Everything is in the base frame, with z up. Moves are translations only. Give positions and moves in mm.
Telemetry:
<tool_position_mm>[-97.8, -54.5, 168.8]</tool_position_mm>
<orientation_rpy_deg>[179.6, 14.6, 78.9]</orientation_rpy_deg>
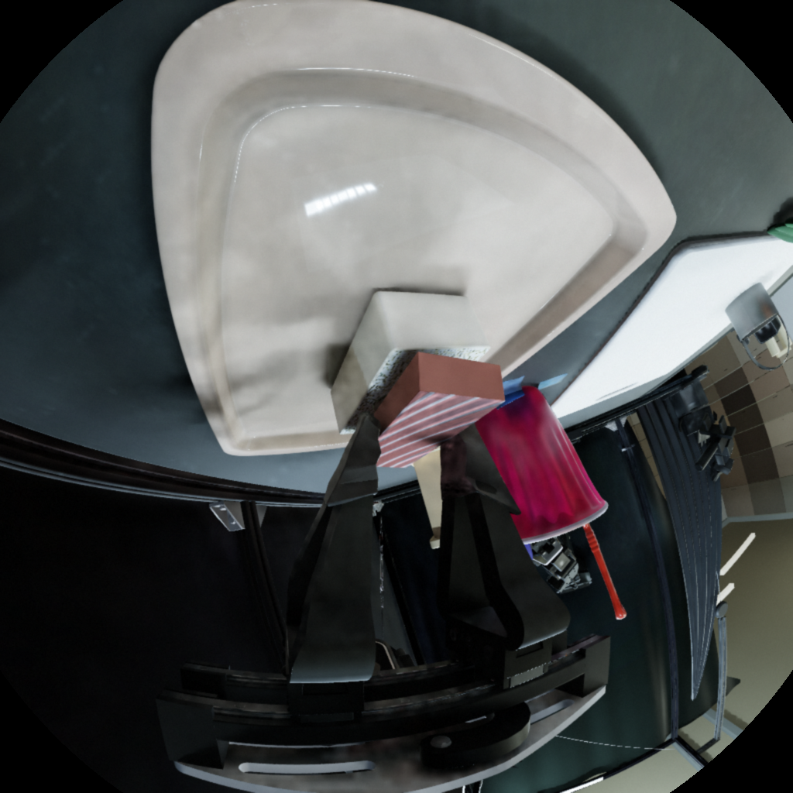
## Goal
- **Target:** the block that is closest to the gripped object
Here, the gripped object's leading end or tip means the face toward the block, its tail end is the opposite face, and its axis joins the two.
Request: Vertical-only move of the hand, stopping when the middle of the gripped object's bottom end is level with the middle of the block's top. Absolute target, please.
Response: [-97.8, -54.5, 160.9]
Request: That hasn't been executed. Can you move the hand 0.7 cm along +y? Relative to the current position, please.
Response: [0.0, 7.0, 0.0]
